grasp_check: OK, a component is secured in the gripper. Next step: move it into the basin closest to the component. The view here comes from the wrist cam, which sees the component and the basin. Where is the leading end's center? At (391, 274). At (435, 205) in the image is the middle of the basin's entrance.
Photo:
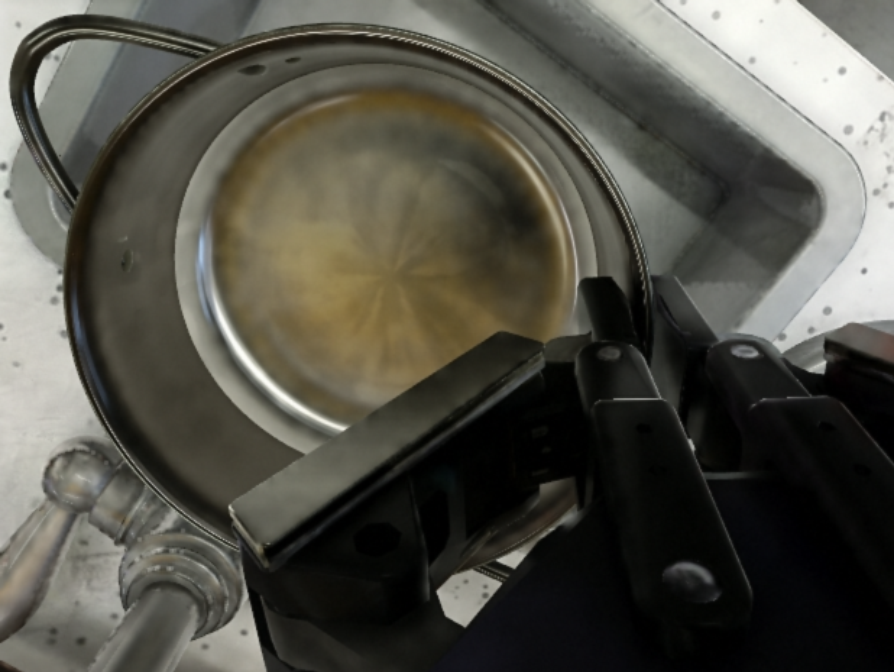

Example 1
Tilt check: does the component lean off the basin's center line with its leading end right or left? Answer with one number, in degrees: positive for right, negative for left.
1
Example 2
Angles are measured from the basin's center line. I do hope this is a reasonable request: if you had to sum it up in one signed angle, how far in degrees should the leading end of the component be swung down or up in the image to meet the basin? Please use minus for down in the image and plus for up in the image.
-4°
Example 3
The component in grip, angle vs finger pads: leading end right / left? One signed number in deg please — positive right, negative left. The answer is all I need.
1
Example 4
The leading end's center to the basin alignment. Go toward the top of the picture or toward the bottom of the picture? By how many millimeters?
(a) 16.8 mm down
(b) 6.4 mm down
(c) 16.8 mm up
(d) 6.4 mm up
c
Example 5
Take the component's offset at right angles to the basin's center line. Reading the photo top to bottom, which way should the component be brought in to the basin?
Toward the top
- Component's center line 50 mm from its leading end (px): (364, 327)
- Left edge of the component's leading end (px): (219, 272)
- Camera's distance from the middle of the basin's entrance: 24.9 cm
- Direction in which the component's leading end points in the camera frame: [0.03, -0.35, 0.94]
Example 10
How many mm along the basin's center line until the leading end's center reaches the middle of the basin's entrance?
Can't tell exactly from nearly end-on: probably 18 to 44 mm. A look from the side would settle it.
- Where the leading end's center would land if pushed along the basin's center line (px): (402, 254)
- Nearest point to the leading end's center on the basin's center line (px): (430, 217)
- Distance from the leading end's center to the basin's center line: 20.6 mm
